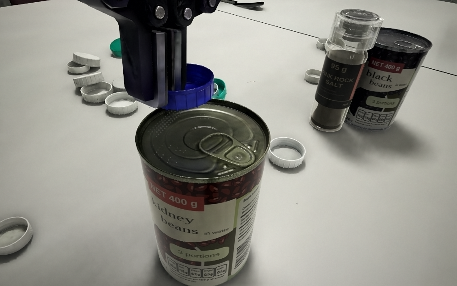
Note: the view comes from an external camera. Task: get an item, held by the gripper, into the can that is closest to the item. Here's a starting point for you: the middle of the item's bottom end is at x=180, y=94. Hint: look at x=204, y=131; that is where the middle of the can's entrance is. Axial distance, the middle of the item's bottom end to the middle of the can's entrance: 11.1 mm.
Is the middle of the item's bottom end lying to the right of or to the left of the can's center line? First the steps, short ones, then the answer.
Lower end at x=180, y=94, can at x=204, y=131
Gap along the axis ≈ 11.1 mm
Pushed straight in, it lands at x=181, y=110
Its miss has a component of 21.8 px to the left
Scale that way ≈ 1.71 px/mm
Offset = 21.8 / 1.71 = 12.7 mm
So: left
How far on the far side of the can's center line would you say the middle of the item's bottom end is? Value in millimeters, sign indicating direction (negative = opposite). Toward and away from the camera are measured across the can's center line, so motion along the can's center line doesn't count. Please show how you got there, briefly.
Lower end at x=180, y=94, can at x=204, y=131
Gap along the axis ≈ 11.1 mm
Pushed straight in, it lands at x=181, y=110
Its miss has a component of 20.9 px further from the camera
Scale that way ≈ 0.96 px/mm
Offset = 20.9 / 0.96 = 21.8 mm
So: +21.8
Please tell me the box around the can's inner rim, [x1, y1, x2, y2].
[137, 98, 268, 177]
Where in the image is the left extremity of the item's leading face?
x=147, y=96
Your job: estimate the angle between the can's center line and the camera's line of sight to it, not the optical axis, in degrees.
54°
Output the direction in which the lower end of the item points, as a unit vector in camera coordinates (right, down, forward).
[-0.01, 0.81, 0.59]
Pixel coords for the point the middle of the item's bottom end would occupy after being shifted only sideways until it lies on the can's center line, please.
x=204, y=114
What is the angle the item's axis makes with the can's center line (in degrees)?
4°
